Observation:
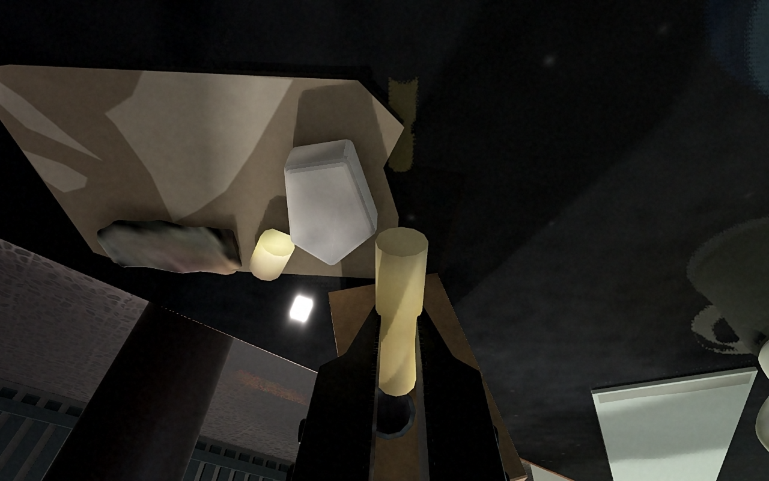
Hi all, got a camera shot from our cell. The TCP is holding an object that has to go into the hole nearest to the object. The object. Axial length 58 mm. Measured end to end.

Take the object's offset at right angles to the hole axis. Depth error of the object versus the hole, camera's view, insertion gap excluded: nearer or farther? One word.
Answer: farther
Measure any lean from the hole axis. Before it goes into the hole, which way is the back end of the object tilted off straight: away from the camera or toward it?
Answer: The back end is tilted 10.1° away from the camera.
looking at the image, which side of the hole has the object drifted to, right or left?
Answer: right
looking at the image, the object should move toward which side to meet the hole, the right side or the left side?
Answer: the left side
